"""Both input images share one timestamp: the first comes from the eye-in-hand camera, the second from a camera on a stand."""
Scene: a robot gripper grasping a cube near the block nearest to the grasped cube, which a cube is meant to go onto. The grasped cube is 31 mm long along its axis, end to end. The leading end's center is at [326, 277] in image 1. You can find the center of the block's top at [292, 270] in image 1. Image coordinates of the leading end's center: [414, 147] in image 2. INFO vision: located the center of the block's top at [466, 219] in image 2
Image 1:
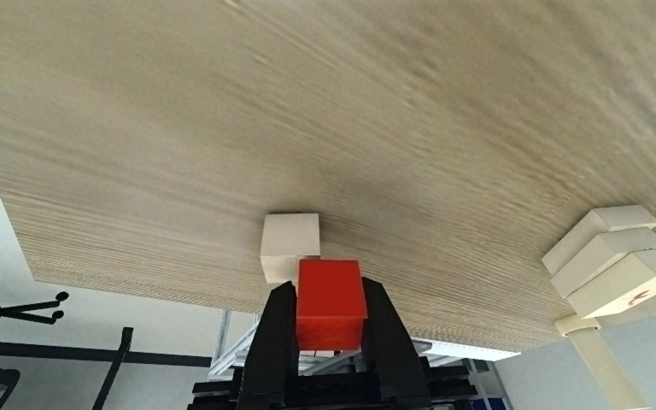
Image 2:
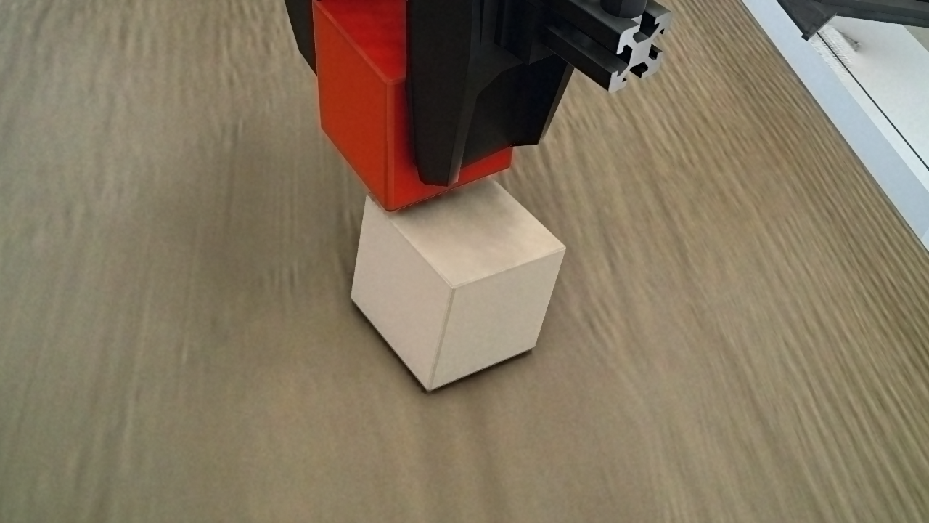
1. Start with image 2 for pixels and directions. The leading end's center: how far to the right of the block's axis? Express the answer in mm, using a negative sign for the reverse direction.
-13.2
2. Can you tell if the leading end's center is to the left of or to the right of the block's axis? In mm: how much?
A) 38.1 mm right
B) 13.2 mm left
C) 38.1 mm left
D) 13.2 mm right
B
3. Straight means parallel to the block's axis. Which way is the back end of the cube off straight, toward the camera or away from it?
Toward the camera, by 8°.
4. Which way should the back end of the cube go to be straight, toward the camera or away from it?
Away from the camera, by 8°.
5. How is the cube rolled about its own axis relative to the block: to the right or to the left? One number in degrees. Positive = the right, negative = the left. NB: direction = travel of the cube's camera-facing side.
-4
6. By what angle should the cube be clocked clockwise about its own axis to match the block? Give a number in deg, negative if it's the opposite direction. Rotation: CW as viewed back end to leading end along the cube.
-4
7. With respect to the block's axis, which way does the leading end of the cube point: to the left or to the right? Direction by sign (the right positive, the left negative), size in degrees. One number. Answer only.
7
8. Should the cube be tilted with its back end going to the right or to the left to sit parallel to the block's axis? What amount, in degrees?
right, 7°
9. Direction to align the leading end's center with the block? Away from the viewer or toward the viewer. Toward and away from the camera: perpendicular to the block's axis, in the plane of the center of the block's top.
toward
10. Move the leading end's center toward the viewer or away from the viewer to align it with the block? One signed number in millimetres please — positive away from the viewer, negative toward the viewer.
-12.8
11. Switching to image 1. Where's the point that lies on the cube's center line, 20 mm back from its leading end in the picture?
[328, 313]
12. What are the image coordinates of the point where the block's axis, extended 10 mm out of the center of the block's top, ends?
[291, 288]
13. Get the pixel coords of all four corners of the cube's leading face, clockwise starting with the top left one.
[299, 258], [358, 259], [350, 294], [297, 293]
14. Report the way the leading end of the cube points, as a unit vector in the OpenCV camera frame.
[-0.04, -0.60, 0.80]
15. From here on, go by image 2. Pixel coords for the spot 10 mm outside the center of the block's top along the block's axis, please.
[476, 178]
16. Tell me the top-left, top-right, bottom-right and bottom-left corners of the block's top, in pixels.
[364, 191], [477, 161], [568, 247], [453, 287]
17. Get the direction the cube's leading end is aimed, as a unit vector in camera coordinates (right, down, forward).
[-0.05, 0.68, 0.73]
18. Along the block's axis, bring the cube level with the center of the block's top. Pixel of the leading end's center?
[410, 168]
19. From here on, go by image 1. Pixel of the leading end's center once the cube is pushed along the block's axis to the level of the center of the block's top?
[326, 268]
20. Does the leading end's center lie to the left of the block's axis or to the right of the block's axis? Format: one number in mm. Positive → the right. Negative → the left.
18.3
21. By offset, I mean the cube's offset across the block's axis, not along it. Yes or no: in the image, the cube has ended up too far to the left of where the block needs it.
No
